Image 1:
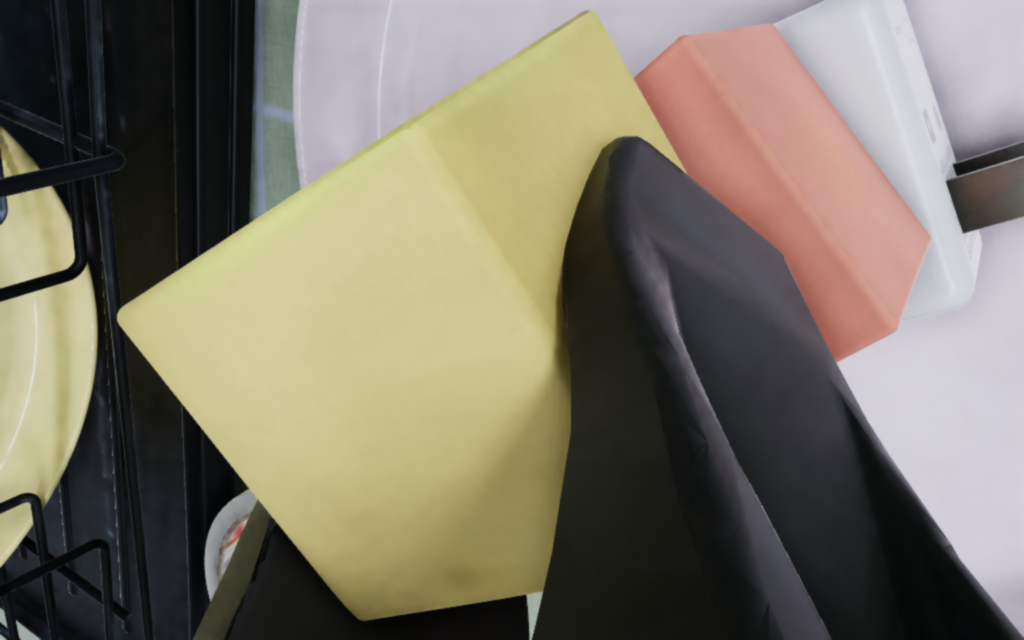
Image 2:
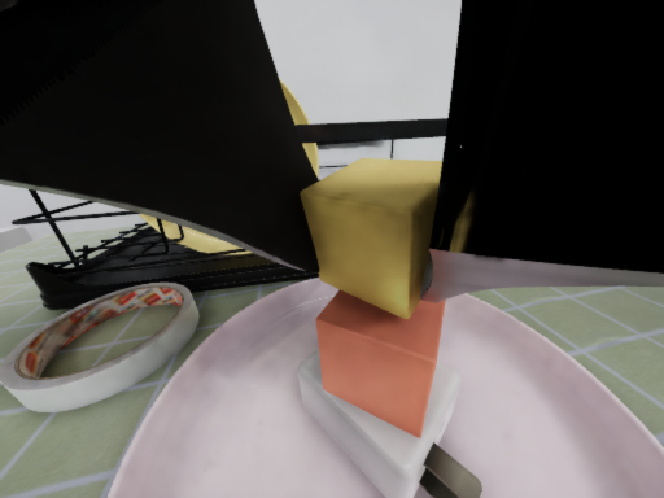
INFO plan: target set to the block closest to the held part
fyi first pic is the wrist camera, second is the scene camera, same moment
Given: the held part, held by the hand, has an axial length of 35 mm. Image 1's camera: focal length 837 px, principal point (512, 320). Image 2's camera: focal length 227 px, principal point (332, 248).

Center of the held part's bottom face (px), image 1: (544, 235)
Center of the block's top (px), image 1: (652, 276)
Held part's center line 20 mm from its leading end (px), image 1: (462, 330)
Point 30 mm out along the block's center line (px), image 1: (514, 385)
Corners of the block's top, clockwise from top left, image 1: (456, 233), (683, 30), (903, 330), (628, 473)
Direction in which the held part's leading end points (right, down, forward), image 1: [0.38, -0.48, 0.79]
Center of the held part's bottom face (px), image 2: (383, 268)
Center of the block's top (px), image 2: (386, 300)
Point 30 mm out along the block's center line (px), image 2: (391, 214)
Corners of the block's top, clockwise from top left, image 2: (357, 266), (448, 285), (438, 362), (313, 318)
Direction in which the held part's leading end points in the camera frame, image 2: [0.16, 0.81, 0.57]
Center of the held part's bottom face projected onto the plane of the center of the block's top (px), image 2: (382, 282)
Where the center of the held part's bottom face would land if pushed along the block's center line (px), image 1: (569, 222)
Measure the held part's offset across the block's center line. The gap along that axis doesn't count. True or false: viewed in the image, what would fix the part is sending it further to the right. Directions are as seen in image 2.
True
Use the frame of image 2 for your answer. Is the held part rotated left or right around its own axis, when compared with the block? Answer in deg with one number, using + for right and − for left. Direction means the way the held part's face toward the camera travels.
-11.4
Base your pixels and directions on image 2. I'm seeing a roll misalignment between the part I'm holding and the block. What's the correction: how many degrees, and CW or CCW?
11.4° CCW
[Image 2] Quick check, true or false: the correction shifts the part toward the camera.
True
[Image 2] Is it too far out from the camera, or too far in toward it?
Too far out from the camera, 10.9 mm.
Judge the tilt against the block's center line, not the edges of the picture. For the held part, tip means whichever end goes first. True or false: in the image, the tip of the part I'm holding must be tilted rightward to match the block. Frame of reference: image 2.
False
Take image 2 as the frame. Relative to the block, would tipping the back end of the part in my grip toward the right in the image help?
Yes
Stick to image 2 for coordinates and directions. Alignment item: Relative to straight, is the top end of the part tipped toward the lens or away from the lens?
The top end is tipped 10.7° toward the lens.
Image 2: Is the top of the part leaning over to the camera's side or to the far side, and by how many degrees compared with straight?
To the camera's side, 10.7 degrees.
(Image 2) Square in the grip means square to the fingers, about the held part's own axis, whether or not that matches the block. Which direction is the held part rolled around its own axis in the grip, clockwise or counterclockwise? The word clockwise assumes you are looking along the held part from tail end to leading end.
Clockwise
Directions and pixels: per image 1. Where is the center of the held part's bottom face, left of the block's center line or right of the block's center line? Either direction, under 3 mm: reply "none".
Left
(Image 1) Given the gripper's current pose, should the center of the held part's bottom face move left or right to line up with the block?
Right
